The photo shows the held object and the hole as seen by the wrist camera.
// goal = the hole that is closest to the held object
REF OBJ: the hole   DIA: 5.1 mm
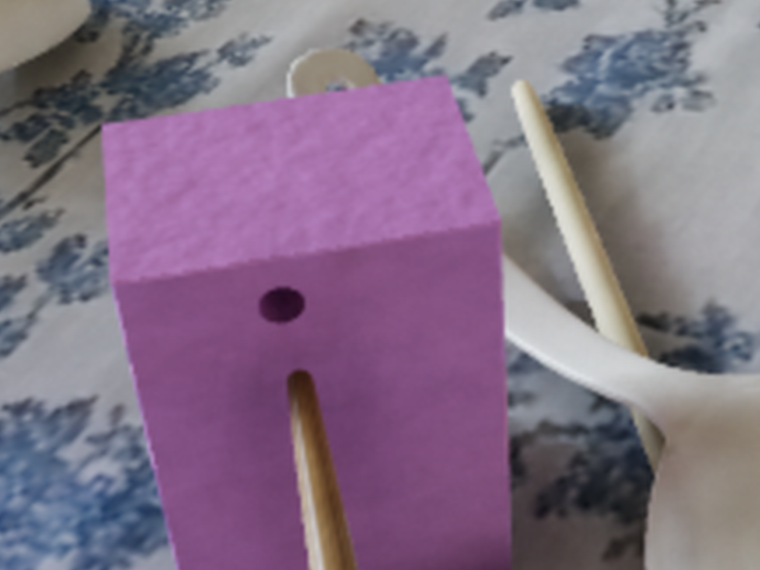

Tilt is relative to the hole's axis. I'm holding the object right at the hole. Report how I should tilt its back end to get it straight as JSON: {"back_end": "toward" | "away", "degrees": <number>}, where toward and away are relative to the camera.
{"back_end": "away", "degrees": 7.3}
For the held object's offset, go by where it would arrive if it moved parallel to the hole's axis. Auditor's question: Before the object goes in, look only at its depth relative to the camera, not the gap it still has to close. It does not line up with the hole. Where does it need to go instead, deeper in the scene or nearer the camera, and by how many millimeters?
Nearer the camera, 8.4 mm
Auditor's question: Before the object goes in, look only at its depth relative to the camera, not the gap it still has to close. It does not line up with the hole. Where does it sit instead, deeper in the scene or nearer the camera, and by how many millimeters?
Deeper in the scene, 8.4 mm
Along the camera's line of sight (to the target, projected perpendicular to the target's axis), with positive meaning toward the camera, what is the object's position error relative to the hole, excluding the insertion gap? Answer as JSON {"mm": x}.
{"mm": -8.4}
